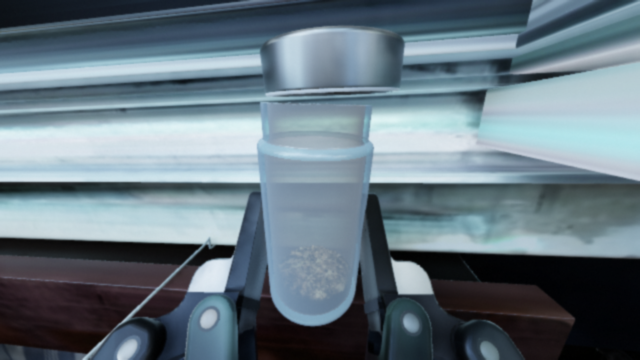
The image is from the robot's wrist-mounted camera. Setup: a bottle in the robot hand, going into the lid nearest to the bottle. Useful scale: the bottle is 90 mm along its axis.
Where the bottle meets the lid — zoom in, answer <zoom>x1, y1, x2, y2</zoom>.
<zoom>160, 20, 500, 360</zoom>
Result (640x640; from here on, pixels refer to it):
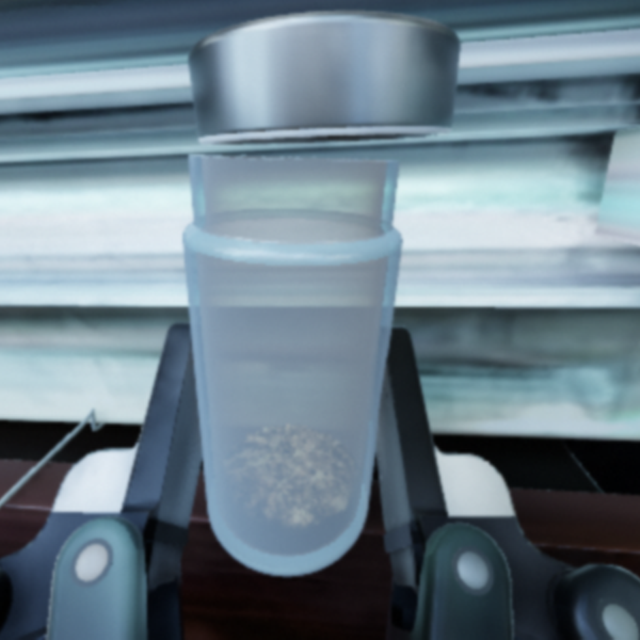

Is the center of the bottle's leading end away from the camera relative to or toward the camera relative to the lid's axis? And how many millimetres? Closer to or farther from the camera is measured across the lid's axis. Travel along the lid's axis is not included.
Can't tell exactly from this view: probably between 7.0 mm toward and 22.0 mm away. I'd look again from closer, or from another side.

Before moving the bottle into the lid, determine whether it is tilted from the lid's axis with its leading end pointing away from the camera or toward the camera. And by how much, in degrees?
0 deg

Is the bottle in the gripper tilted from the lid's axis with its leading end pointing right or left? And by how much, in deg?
right, 3 deg

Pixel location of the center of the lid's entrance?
[322, 139]

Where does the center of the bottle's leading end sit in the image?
[294, 157]

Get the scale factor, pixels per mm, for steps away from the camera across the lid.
0.3

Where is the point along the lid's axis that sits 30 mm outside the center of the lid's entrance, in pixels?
[324, 292]

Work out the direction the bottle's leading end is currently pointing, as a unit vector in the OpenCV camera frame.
[0.02, -0.93, -0.36]

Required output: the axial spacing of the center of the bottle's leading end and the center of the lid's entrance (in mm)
2.9 mm

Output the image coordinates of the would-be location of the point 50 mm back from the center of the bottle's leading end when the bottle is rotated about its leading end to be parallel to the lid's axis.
[304, 383]

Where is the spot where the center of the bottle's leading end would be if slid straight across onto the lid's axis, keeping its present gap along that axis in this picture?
[322, 156]

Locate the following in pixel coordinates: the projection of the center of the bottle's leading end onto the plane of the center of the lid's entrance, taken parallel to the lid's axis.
[294, 140]
